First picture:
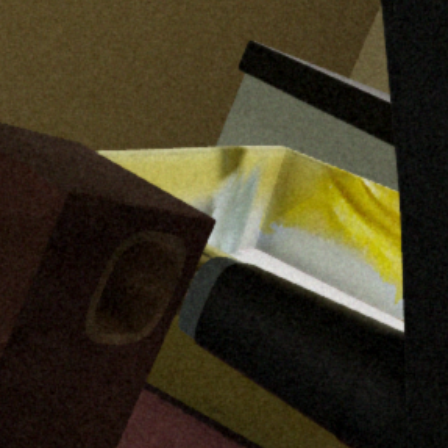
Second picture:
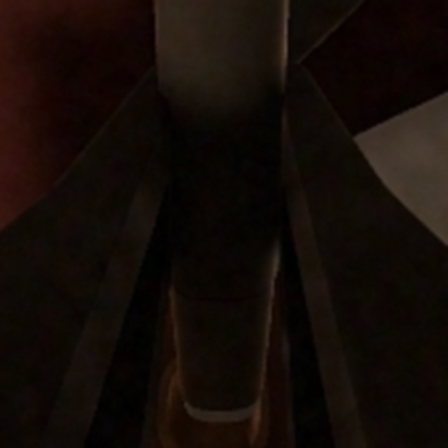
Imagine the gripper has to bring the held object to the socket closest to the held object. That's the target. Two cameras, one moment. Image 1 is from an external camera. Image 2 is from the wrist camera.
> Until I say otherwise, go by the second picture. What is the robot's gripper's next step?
Swing the held object's tail end 5° right, pivoting on its leading end. Shift the held object 1 mm left and 5 mm away from the camera. Then push it straight in.
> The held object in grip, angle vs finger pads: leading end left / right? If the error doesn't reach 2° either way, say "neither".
neither
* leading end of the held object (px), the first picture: (204, 293)
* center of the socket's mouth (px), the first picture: (137, 288)
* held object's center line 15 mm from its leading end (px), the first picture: (300, 345)
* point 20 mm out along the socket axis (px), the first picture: (247, 360)
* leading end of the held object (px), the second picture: (222, 385)
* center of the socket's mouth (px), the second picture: (214, 404)
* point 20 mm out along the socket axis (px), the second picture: (227, 307)
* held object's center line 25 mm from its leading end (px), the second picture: (223, 254)
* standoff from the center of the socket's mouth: 10 mm
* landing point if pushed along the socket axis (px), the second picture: (215, 436)
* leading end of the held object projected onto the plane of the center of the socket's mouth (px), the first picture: (148, 258)
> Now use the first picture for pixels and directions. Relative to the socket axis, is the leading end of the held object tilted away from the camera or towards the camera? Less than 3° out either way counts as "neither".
towards
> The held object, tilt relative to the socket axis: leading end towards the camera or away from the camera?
towards
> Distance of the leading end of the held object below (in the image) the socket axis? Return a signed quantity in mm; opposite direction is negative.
-4
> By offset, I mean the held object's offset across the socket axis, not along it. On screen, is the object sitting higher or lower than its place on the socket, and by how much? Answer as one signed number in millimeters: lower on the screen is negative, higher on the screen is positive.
+4 mm
